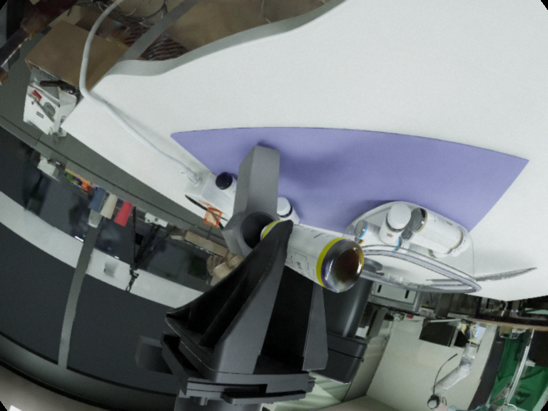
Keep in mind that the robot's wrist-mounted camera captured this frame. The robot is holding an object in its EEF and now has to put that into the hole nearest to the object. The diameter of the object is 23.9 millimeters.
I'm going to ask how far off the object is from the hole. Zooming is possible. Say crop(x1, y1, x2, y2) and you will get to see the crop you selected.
crop(210, 170, 390, 350)
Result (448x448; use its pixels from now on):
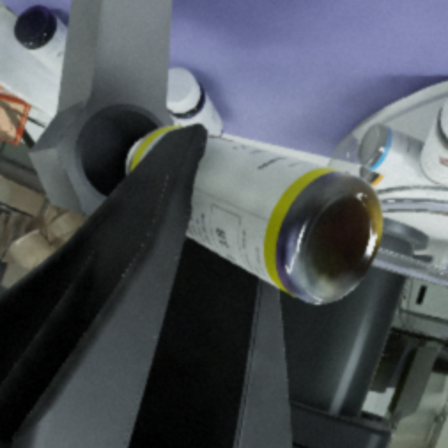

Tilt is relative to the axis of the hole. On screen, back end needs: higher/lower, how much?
Higher, 12.9°

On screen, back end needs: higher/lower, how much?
Higher, 12.9°

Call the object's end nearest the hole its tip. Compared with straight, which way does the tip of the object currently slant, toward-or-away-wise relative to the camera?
Toward the camera

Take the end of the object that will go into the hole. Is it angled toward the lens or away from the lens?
Toward the lens

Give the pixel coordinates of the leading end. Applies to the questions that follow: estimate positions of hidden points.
(152, 163)

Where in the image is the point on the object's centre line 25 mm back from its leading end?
(202, 185)

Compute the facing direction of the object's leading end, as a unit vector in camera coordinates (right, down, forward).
[-0.47, -0.09, 0.88]

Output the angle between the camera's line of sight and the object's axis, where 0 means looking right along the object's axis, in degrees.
30.4

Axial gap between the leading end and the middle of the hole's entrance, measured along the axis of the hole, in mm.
28 mm

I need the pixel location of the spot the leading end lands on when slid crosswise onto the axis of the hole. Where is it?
(156, 152)

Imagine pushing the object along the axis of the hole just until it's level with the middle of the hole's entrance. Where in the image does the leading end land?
(122, 164)
